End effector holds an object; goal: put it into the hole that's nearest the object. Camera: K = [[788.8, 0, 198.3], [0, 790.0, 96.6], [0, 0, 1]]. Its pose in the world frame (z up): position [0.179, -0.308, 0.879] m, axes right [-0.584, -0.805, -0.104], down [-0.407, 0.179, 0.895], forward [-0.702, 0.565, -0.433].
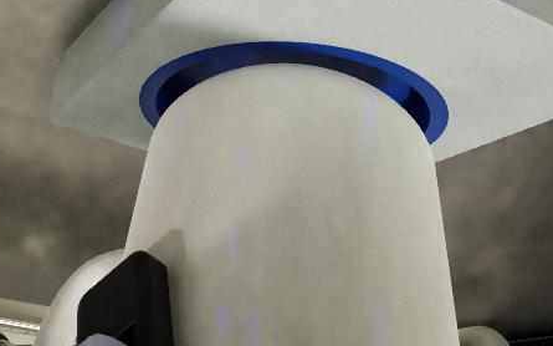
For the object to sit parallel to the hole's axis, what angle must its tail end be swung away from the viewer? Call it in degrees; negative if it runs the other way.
23

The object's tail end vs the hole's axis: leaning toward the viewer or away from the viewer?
toward

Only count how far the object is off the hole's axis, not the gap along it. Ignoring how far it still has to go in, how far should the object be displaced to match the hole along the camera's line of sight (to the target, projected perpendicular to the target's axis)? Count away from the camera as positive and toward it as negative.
+4.5 mm

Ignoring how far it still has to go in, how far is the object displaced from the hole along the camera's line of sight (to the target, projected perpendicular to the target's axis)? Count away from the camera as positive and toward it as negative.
-4.5 mm

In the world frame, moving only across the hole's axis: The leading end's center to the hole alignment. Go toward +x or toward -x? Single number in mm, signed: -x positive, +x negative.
3.7

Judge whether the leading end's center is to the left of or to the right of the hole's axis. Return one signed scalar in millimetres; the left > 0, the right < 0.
-0.4

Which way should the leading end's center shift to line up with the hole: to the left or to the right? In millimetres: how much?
left, 0.4 mm

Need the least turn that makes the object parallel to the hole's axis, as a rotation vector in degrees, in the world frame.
[-11, -20, 0]

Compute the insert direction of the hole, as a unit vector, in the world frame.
[0.00, 0.00, -1.00]

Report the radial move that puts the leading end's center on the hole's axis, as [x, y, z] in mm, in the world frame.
[-3.7, 2.7, 0.0]
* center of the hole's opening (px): (289, 118)
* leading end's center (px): (288, 165)
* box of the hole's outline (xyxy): [155, 51, 430, 167]
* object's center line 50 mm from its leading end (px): (276, 306)
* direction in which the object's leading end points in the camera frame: [0.15, -0.65, 0.75]
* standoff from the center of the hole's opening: 17.8 mm
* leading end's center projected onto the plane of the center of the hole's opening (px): (291, 112)
